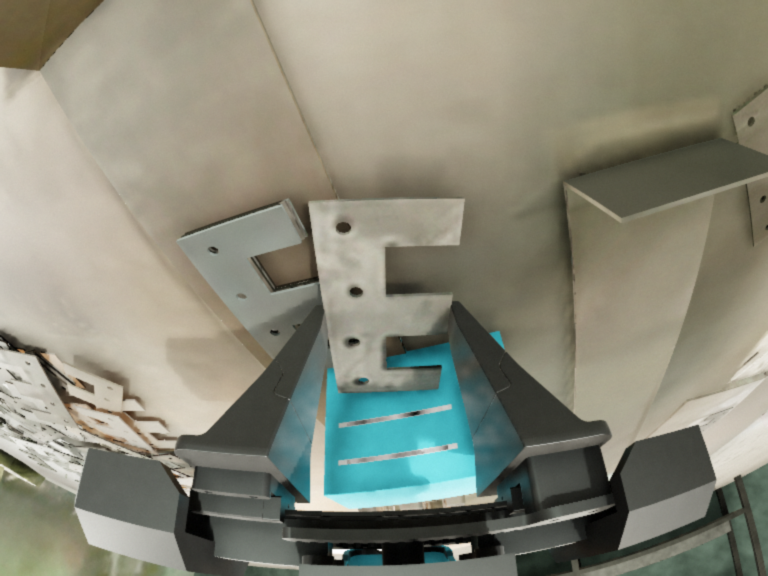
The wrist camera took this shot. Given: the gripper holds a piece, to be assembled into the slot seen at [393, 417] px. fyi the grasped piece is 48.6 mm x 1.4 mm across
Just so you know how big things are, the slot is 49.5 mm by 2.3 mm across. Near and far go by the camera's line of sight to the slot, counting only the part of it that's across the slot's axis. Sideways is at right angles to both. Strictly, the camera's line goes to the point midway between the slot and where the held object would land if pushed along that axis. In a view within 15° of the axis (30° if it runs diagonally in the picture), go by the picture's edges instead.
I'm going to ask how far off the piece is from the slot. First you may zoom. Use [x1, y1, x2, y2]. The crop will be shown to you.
[120, 120, 460, 460]
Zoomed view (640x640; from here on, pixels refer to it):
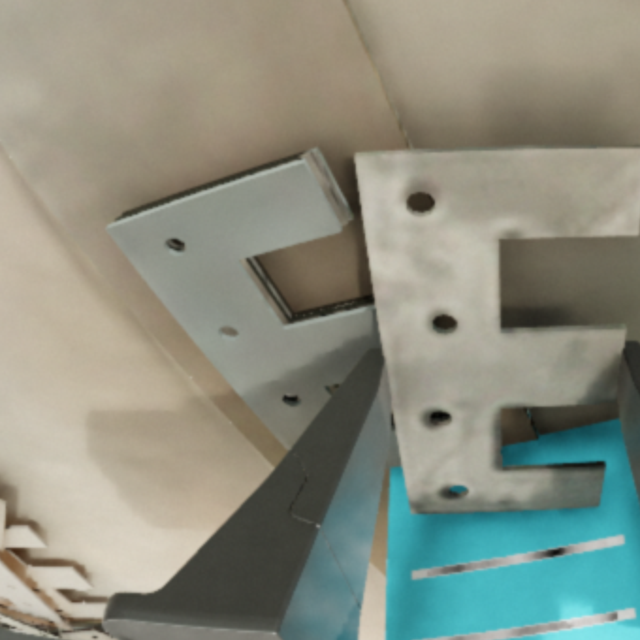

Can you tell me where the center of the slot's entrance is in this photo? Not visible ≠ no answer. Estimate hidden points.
(514, 559)

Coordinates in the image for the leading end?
(505, 509)

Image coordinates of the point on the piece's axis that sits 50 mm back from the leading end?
(504, 373)

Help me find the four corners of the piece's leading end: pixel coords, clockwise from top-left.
(411, 510), (598, 502), (599, 506), (410, 514)

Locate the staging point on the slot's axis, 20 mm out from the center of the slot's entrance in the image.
(493, 527)

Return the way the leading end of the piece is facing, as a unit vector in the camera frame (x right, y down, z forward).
[0.01, 0.76, 0.65]

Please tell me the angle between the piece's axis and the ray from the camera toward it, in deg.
34°

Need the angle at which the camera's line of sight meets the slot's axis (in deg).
28°

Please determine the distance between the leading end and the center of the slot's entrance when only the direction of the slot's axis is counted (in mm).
11 mm

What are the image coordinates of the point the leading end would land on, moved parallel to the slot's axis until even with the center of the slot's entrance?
(516, 527)

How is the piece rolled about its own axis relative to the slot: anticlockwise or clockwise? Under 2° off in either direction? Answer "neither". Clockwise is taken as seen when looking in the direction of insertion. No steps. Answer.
neither

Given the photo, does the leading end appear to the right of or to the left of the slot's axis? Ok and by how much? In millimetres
right, 5 mm

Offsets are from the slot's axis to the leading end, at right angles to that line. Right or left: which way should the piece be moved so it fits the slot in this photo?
left

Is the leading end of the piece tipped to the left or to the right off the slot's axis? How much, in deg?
left, 17°

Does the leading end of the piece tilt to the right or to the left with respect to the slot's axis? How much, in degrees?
left, 17°

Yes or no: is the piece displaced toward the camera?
No

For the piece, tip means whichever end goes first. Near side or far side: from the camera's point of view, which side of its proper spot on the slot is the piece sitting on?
Far side
